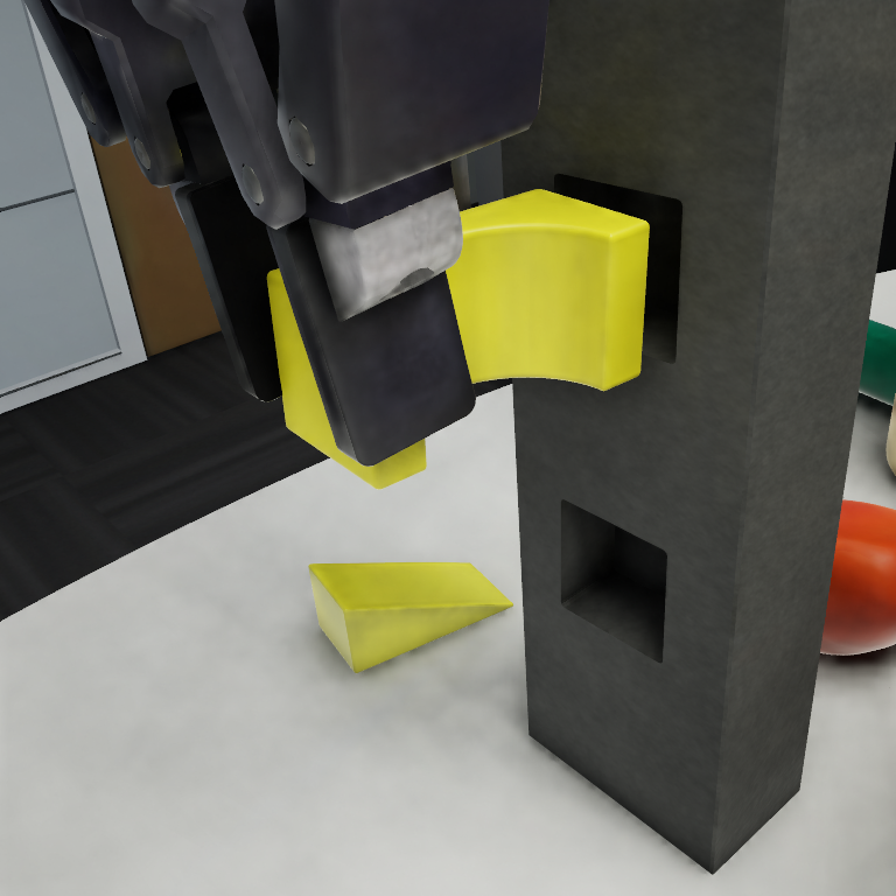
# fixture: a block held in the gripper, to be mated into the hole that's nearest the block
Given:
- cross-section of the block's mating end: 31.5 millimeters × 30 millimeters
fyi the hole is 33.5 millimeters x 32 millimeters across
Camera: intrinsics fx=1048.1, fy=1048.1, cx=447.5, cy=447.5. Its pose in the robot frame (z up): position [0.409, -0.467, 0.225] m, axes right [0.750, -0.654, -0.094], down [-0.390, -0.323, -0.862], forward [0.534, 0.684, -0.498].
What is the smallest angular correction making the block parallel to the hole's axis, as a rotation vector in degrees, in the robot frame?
[0, -1, 3]
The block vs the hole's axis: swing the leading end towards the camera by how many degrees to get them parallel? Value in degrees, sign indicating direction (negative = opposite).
-2
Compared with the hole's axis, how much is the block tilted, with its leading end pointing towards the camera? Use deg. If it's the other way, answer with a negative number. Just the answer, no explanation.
+2
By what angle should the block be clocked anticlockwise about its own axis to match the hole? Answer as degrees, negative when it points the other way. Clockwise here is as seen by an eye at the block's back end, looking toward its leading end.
+1
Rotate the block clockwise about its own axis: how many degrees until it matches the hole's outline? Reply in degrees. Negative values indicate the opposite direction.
-1
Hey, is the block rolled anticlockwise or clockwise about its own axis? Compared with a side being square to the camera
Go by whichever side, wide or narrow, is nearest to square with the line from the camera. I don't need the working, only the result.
Clockwise
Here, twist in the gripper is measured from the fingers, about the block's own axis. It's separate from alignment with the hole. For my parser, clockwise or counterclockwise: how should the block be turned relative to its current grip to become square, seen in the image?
counterclockwise
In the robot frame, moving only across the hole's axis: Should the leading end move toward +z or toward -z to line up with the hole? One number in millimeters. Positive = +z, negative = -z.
+0.4
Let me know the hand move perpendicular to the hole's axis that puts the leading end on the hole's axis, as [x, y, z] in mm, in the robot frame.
[0.0, 0.2, 0.4]
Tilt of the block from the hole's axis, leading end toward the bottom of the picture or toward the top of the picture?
Down
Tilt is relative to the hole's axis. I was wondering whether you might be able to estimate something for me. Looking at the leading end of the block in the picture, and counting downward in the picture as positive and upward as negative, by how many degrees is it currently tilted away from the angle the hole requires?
+3°
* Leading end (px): x=590, y=281
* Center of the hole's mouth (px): x=612, y=268
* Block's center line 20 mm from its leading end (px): x=510, y=311
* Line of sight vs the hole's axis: 46°
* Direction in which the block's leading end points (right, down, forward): [0.79, -0.35, 0.51]
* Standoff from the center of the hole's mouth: 6.6 mm
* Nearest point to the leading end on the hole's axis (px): x=589, y=279
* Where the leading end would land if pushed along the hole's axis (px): x=613, y=271
